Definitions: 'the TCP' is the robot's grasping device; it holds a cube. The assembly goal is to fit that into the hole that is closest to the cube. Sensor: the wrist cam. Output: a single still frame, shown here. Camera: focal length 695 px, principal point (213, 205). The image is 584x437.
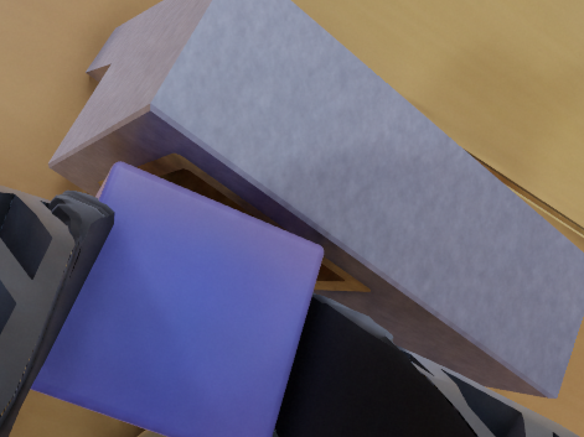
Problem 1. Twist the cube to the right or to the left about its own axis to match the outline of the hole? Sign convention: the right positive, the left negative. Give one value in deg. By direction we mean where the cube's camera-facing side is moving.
12
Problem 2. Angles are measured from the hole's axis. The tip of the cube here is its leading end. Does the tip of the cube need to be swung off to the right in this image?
Yes.
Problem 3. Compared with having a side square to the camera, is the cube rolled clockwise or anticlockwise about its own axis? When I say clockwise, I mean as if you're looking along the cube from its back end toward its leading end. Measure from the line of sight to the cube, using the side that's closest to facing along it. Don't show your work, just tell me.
clockwise
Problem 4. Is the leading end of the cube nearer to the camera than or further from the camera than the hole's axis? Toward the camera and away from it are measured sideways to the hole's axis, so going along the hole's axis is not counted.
nearer
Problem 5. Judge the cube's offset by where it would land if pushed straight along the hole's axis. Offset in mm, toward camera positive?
13.5 mm
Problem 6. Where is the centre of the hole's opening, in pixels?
(223, 232)
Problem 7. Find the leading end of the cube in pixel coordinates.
(196, 225)
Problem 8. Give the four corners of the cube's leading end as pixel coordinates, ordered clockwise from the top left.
(116, 156), (328, 246), (253, 276), (87, 208)
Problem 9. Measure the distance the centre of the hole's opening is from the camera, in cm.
11.5 cm
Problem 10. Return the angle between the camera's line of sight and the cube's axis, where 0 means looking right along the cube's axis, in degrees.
73°
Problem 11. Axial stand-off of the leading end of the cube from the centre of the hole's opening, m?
0.0049 m
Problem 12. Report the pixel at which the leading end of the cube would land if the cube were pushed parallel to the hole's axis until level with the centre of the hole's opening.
(211, 197)
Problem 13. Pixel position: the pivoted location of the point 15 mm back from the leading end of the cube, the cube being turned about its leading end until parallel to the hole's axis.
(146, 317)
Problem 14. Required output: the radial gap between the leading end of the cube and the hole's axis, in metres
0.0142 m
